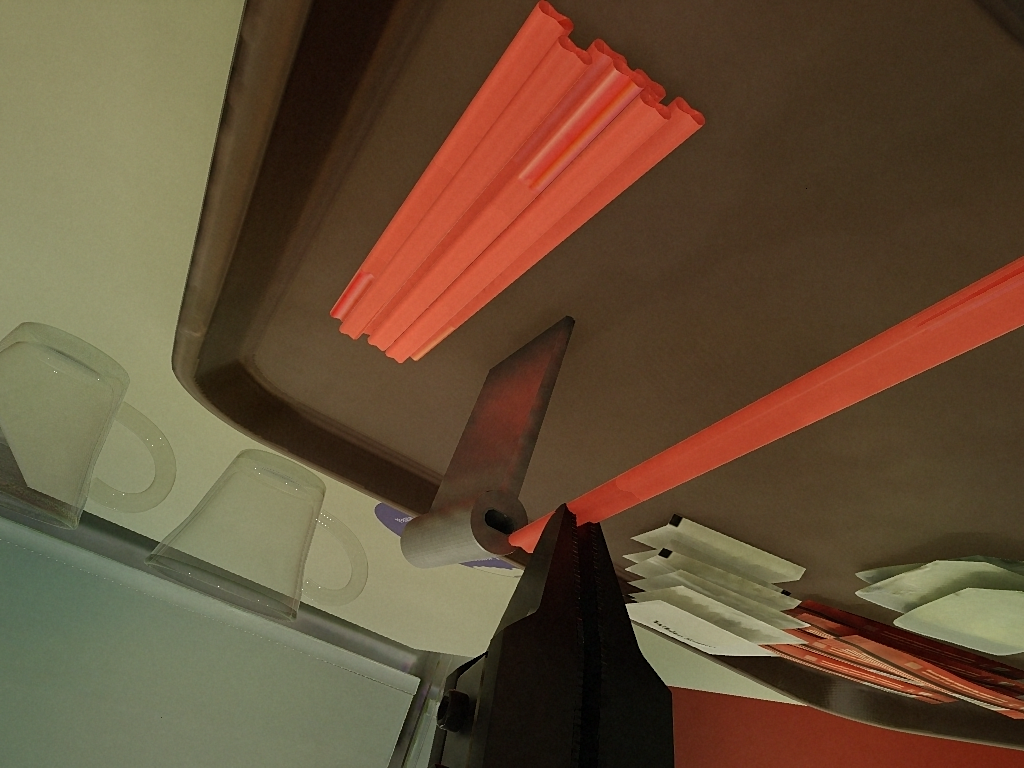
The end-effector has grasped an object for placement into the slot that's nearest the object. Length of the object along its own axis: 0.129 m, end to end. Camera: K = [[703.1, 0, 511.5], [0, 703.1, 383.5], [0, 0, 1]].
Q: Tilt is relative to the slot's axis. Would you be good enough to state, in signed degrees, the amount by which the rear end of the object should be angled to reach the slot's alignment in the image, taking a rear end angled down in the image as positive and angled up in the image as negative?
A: +7.2°
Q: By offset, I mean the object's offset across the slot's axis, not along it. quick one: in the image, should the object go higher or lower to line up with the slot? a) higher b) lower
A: a
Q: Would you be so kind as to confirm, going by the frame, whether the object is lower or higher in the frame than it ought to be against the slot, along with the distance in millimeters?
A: Lower, 6 mm
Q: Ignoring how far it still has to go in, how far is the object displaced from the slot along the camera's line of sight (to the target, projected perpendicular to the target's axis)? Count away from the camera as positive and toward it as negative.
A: +3 mm
